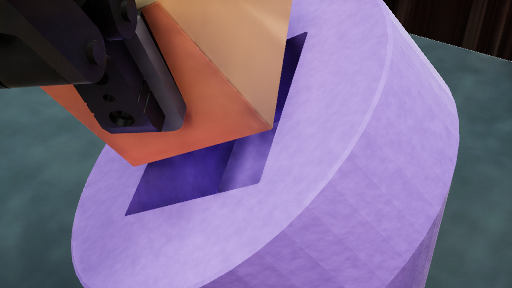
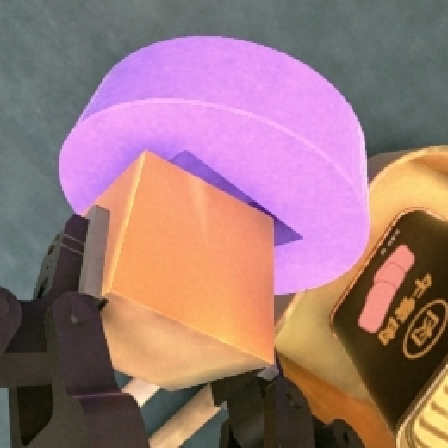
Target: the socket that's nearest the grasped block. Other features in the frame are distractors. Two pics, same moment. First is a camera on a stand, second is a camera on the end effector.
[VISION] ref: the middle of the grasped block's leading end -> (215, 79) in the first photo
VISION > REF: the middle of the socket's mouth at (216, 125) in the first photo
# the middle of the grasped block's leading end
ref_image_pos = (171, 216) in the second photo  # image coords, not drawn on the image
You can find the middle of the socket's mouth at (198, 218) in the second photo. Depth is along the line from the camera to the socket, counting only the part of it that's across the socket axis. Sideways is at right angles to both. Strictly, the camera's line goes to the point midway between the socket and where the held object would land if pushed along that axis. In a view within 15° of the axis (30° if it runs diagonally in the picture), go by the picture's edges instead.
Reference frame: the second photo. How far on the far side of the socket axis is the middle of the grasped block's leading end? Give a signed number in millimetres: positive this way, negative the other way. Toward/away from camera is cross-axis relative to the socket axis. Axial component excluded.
-7.0
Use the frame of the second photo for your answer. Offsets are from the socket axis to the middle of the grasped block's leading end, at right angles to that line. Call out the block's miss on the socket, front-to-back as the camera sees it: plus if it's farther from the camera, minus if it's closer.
-7.0 mm
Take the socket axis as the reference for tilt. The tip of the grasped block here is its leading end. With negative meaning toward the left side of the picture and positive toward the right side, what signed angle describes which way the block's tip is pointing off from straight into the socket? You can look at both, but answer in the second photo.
-8°
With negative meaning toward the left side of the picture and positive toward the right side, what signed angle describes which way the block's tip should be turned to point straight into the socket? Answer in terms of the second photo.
+8°
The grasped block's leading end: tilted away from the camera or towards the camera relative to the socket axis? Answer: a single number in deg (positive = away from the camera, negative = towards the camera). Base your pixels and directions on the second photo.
+2
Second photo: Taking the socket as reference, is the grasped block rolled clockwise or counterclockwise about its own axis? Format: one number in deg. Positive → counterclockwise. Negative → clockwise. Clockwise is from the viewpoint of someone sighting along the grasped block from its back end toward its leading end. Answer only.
+4
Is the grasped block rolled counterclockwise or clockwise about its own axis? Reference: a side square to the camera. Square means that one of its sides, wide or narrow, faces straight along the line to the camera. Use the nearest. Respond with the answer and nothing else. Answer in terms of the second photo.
clockwise
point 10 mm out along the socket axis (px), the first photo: (193, 103)
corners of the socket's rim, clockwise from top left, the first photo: (183, 81), (309, 30), (259, 182), (122, 219)
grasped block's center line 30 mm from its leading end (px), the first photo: (150, 14)
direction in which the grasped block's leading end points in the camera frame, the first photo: [0.56, 0.54, 0.62]
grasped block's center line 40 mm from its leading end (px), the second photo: (155, 324)
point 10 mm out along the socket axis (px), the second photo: (193, 240)
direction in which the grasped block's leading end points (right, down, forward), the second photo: [0.15, -0.70, 0.70]
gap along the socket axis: 7.1 mm
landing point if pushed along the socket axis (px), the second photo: (176, 201)
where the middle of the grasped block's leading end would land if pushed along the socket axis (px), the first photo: (229, 94)
